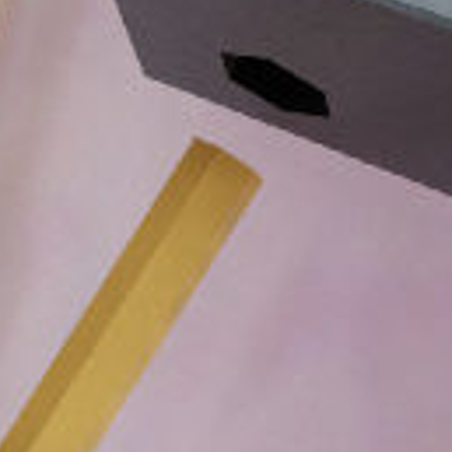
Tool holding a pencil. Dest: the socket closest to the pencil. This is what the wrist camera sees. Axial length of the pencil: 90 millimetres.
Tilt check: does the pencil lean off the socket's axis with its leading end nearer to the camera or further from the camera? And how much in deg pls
nearer, 11°
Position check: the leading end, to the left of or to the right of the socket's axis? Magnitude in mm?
left, 0.5 mm
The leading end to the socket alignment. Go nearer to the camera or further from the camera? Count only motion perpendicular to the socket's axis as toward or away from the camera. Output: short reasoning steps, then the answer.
Leading end at (229, 158), socket at (275, 85)
Gap along the axis ≈ 6.1 mm
Pushed straight in, it lands at (263, 92)
Its miss has a component of 11.5 px further from the camera
Scale that way ≈ 4.27 px/mm
Offset = 11.5 / 4.27 = 2.7 mm
=> nearer
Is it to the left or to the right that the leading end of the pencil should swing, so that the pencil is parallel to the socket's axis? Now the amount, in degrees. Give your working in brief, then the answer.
Leading end at (229, 158)
20 mm back along its center line: (92, 376)
If it were straight, that would be at (113, 383)
The difference has a component of 22.0 px to the left
At about 13.31 px/mm, that's 22.0 / 13.31 = 1.7 mm
Its back end leans asin(1.7 / 20) = 5° that way, so its leading end points to the right
=> left, 5°
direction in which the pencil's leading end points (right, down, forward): [0.54, -0.84, 0.08]
